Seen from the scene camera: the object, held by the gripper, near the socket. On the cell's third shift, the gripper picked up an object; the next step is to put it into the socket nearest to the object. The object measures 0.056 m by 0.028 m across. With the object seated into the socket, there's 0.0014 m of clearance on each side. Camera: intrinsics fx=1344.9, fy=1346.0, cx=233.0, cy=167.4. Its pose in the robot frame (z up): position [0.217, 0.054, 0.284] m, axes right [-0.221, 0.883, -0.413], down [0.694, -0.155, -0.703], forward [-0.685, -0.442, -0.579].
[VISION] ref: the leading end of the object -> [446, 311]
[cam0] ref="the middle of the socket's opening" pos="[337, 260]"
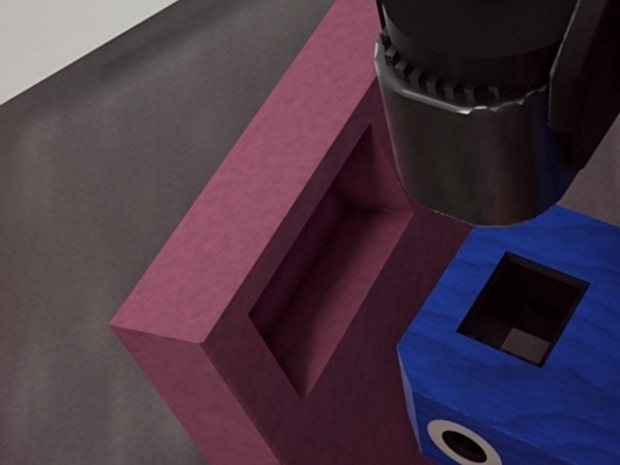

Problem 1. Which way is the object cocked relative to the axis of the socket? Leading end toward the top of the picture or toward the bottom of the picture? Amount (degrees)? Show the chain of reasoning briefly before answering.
Leading end at [446, 311]
30 mm back along its center line: [572, 364]
If it were straight, that would be at [571, 331]
The difference has a component of 32.7 px toward the bottom of the picture
At about 4.78 px/mm, that's 32.7 / 4.78 = 6.8 mm
Its back end leans asin(6.8 / 30) = 13° that way, so its leading end points toward the top of the picture
Answer: 13° up
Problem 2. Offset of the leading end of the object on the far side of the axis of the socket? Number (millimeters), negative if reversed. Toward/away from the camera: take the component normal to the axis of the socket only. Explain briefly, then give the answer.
Leading end at [446, 311], socket at [337, 260]
Gap along the axis ≈ 23.6 mm
Pushed straight in, it lands at [358, 297]
Its miss has a component of 26.4 px to the far side
Scale that way ≈ 2.43 px/mm
Offset = 26.4 / 2.43 = 10.9 mm
Answer: 10.9
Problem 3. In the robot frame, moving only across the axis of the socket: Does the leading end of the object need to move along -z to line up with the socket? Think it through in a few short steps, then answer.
Move toward the bottom of the picture ≈ -7.8 mm, along [0.76, -0.25, -0.59]
Move to the far side ≈ -10.8 mm, along [-0.56, 0.19, -0.81]
z: -7.8 × -0.59 + -10.8 × -0.81 = 13.4 mm
Answer: no
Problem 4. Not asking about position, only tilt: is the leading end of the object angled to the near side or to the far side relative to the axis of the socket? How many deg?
11° to the near side
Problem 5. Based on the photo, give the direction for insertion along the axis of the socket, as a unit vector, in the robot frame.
[-0.32, -0.95, 0.00]
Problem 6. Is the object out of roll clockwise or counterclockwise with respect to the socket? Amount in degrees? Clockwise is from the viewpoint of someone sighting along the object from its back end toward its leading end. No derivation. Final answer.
0°
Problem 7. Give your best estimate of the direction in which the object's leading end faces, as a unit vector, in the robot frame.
[-0.37, -0.88, 0.28]
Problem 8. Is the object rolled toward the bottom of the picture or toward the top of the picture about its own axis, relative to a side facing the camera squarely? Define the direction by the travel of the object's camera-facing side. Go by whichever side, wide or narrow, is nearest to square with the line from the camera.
up
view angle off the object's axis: 72°
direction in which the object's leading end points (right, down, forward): [-0.82, -0.32, 0.48]
